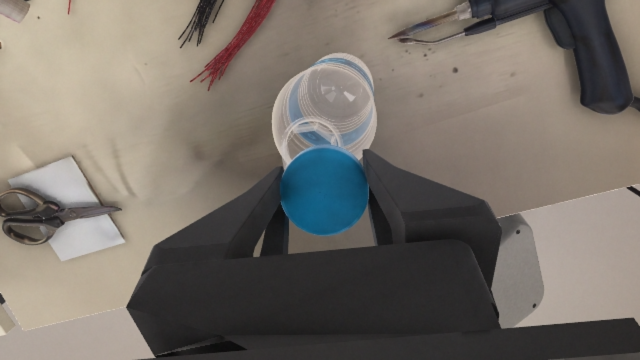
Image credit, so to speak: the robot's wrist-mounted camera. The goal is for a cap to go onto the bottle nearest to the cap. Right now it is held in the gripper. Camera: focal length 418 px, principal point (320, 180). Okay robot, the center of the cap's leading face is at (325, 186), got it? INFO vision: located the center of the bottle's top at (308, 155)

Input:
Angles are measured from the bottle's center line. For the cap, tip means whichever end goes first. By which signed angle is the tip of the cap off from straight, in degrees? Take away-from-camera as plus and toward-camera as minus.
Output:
+12°

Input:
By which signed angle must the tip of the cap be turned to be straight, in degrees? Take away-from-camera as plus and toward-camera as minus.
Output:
-12°
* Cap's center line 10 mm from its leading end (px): (324, 191)
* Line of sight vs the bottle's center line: 19°
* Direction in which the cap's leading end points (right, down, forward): [0.06, -0.17, 0.98]
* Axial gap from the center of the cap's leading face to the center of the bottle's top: 33 mm
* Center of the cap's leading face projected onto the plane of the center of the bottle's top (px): (332, 160)
